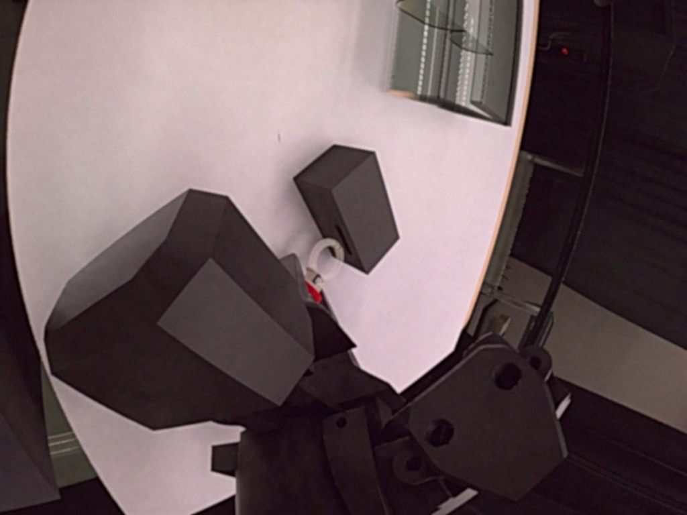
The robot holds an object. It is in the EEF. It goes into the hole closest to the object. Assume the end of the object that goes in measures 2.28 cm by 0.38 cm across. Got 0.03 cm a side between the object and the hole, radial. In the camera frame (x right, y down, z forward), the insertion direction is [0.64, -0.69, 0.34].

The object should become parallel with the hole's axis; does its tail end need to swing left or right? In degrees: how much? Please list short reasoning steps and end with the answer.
Leading end at (339, 244)
20 mm back along its center line: (317, 272)
If it were straight, that would be at (314, 270)
The difference has a component of 3.3 px right
At about 1.89 px/mm, that's 3.3 / 1.89 = 1.7 mm
Its tail end leans asin(1.7 / 20) = 5° that way, so its leading end points left
Final answer: 5° left
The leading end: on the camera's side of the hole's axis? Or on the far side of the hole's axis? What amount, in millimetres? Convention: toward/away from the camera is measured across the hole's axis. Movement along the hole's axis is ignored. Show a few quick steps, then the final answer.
Leading end at (339, 244), hole at (343, 240)
Gap along the axis ≈ 0.4 mm
Pushed straight in, it lands at (339, 244)
Its miss has a component of 5.8 px away from the camera
Scale that way ≈ 0.68 px/mm
Offset = 5.8 / 0.68 = 8.5 mm
Final answer: 8.5 mm to the far side
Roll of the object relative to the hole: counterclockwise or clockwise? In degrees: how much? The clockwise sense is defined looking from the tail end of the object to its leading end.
8° counterclockwise
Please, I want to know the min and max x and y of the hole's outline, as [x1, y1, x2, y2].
[333, 223, 353, 256]
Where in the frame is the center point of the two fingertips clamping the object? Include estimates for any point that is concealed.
(298, 273)
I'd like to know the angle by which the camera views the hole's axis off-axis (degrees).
68
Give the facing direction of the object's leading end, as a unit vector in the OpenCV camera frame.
[0.57, -0.74, 0.36]
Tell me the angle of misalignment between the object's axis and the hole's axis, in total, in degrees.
5
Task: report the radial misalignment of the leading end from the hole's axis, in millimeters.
8.6
